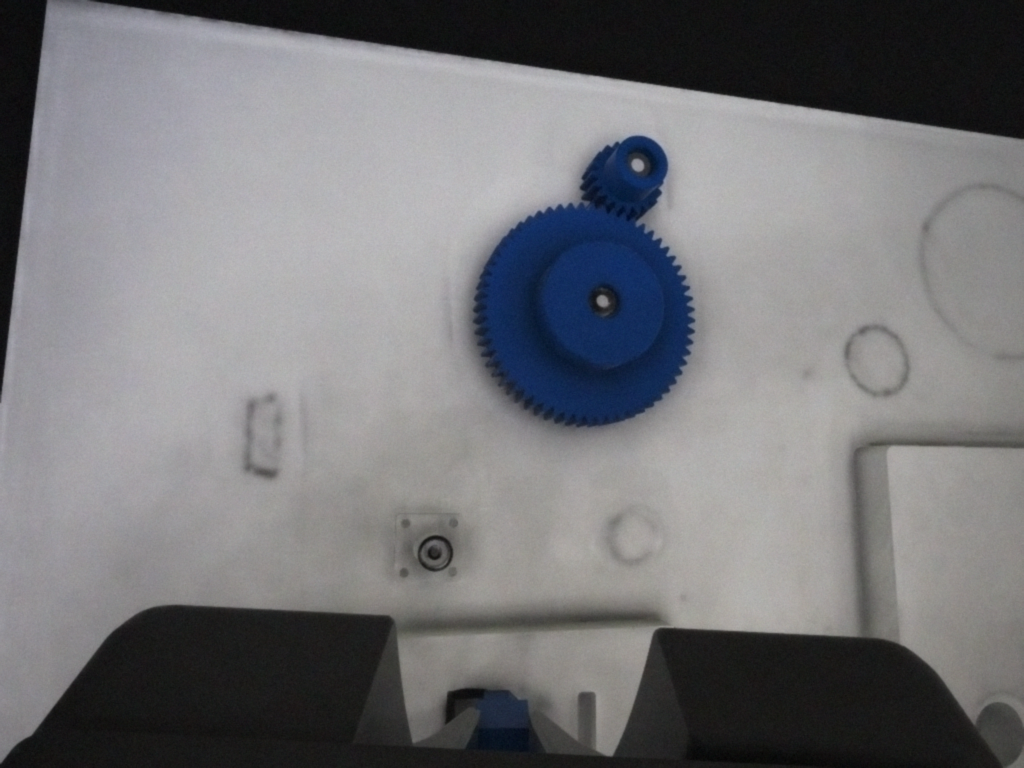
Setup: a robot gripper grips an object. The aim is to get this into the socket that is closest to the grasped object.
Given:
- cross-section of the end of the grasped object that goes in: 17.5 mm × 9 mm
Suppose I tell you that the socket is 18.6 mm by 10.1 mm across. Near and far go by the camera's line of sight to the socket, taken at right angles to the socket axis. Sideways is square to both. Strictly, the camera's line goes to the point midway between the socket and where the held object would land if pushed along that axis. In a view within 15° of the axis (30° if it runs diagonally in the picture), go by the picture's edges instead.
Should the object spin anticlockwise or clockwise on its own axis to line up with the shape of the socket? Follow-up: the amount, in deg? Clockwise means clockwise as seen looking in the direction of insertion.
1.4° clockwise
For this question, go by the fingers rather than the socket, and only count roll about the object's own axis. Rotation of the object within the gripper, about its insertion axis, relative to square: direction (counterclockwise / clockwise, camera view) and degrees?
counterclockwise, 3.4°
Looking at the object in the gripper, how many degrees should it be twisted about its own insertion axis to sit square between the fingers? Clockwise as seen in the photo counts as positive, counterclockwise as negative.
3.4°
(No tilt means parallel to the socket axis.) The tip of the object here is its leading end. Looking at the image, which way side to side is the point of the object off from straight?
Right
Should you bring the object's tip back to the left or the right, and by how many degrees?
The left, 13.1°
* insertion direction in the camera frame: [-0.23, 0.14, 0.96]
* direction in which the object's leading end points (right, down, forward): [0.00, 0.07, 1.00]
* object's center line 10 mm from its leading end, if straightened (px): (512, 742)
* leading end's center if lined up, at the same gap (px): (476, 742)
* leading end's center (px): (503, 727)
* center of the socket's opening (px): (474, 738)
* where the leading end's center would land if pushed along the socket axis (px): (501, 723)
